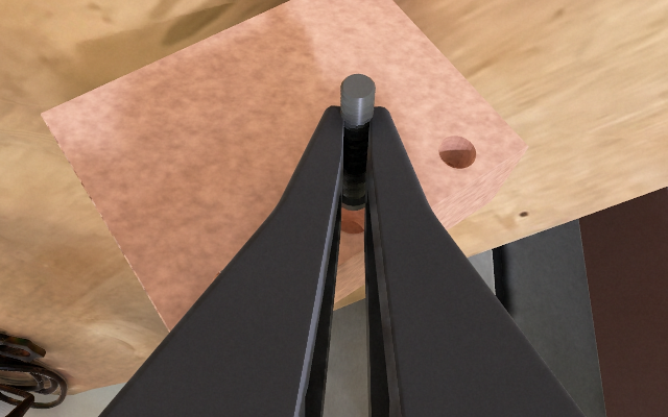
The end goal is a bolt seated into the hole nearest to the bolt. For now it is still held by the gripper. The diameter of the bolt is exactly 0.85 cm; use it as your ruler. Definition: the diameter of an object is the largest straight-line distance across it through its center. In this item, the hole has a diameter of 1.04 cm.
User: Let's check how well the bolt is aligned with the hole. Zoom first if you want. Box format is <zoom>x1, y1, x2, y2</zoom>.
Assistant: <zoom>280, 130, 460, 310</zoom>
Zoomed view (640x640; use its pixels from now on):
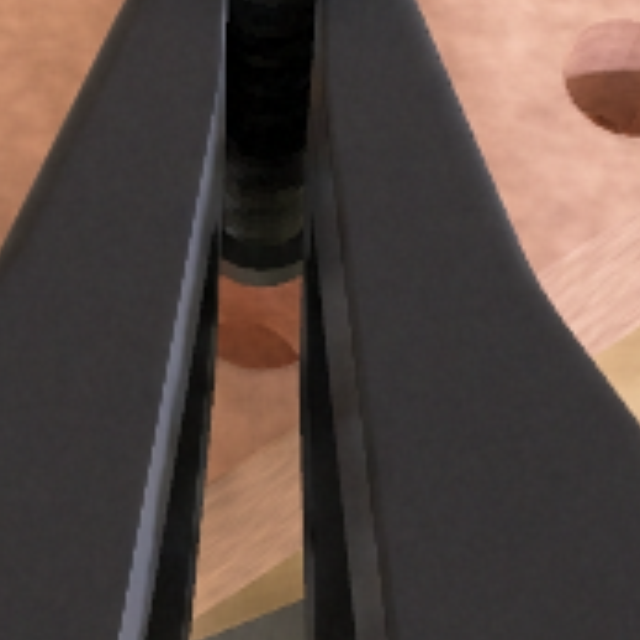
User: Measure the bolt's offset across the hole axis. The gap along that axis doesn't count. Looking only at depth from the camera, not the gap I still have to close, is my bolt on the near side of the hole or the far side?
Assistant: It's on the near side.
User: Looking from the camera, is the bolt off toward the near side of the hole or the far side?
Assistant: Near side
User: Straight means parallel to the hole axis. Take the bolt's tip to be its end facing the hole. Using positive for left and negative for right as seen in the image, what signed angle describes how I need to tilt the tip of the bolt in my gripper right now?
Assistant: 5°
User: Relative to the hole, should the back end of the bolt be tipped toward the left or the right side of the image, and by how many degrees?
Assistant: Toward the right side, 5 degrees
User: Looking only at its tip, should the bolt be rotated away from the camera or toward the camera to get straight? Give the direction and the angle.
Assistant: Toward the camera, 2°
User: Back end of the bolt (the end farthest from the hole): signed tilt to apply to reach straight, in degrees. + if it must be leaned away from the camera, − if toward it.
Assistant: 2°
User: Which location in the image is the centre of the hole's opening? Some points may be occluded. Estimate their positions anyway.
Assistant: (258, 303)
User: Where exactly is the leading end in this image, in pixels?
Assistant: (261, 237)
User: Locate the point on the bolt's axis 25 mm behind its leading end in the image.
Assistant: (270, 25)
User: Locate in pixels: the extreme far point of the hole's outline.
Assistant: (274, 239)
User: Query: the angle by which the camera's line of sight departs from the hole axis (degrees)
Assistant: 26°
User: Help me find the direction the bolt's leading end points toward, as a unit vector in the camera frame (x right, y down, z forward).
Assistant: [0.01, 0.43, 0.90]
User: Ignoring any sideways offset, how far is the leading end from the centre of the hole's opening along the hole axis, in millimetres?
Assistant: 16.9 mm
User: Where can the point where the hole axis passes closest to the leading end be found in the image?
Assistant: (286, 190)
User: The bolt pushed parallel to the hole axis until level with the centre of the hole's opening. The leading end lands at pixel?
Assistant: (235, 346)
